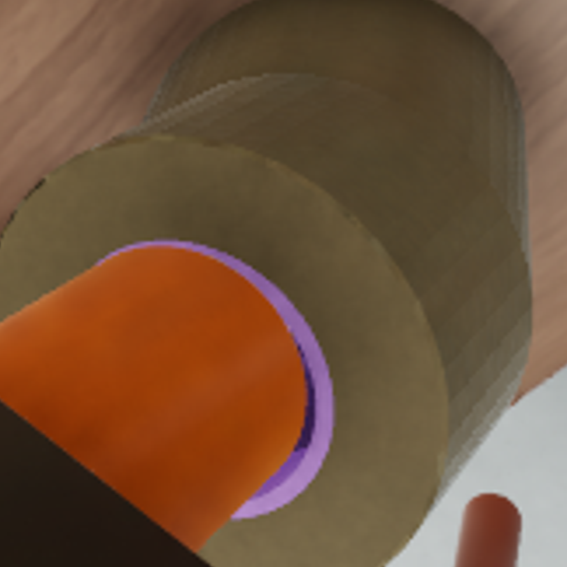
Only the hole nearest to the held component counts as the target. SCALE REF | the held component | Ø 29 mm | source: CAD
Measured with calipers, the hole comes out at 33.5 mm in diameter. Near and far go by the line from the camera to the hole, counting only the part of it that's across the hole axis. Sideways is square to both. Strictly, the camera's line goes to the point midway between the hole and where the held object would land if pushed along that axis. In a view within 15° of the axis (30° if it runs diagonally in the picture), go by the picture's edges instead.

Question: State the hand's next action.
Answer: Move the held component 2 mm toward the bottom of the picture and 15 mm further from the camera. Then guide it straight in.
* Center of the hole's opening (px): (187, 383)
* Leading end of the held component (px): (180, 371)
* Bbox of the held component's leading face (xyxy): [66, 243, 308, 492]
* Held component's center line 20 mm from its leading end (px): (83, 447)
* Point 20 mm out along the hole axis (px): (105, 450)
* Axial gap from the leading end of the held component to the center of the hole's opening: 19 mm
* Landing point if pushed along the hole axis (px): (255, 310)
